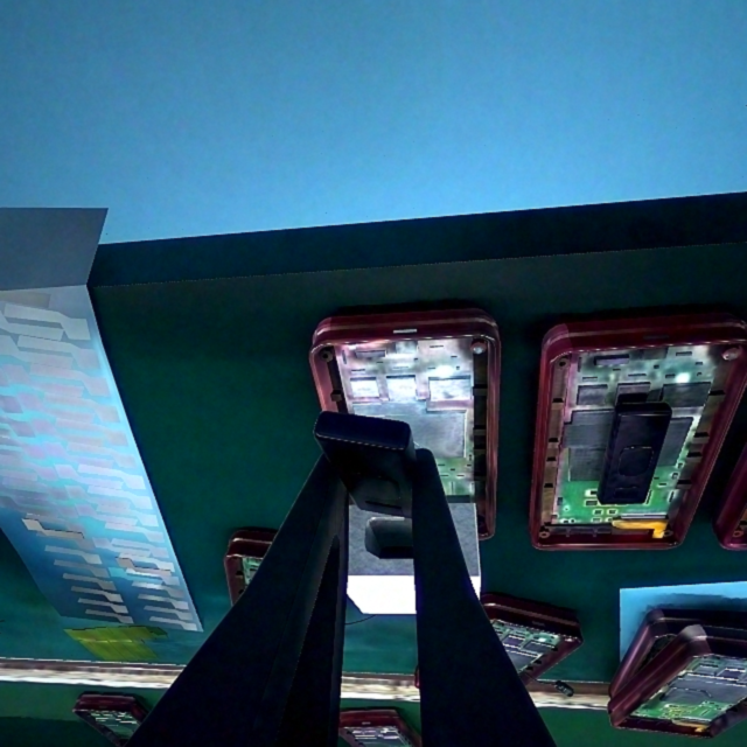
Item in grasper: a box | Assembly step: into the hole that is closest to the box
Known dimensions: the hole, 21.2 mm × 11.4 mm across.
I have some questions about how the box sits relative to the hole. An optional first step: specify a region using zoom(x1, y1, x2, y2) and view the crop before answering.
zoom(270, 340, 550, 620)
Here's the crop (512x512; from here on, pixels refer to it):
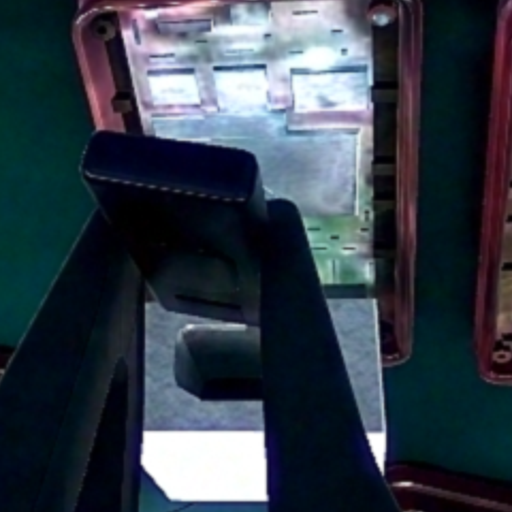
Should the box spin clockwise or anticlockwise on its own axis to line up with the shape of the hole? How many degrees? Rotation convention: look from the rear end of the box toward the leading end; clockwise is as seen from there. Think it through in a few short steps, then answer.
Across its leading end, its midline runs from (162, 291) to (283, 312)
Matched to the hole, that would run from (161, 302) to (284, 301)
So it's rolled about 11° clockwise
Final answer: 11° anticlockwise
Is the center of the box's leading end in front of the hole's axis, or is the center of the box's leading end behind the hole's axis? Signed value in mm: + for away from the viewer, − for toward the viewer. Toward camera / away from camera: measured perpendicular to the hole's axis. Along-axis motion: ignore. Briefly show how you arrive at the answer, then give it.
Leading end at (222, 302), hole at (244, 361)
Gap along the axis ≈ 23.5 mm
Pushed straight in, it lands at (241, 359)
Its miss has a component of 2.6 px away from the viewer
Scale that way ≈ 6.71 px/mm
Offset = 2.6 / 6.71 = 0.4 mm
Final answer: 0.4
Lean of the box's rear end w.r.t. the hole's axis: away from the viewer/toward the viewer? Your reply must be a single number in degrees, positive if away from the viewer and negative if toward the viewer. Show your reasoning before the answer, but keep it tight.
Leading end at (222, 302)
30 mm back along its center line: (190, 222)
If it were straight, that would be at (187, 196)
The difference has a component of 25.2 px toward the viewer
At about 8.77 px/mm, that's 25.2 / 8.77 = 2.9 mm
Its rear end leans asin(2.9 / 30) = 6° that way, so its leading end points away from the viewer
Final answer: -6
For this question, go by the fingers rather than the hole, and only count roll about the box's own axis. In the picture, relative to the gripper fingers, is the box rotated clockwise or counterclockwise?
It's rotated clockwise.
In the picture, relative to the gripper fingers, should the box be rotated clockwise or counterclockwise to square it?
It should be rotated counterclockwise.
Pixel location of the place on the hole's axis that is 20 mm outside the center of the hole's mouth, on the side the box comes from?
(229, 313)
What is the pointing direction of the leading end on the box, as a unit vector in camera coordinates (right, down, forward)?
[0.14, 0.48, 0.86]
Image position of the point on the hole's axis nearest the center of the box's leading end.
(225, 303)
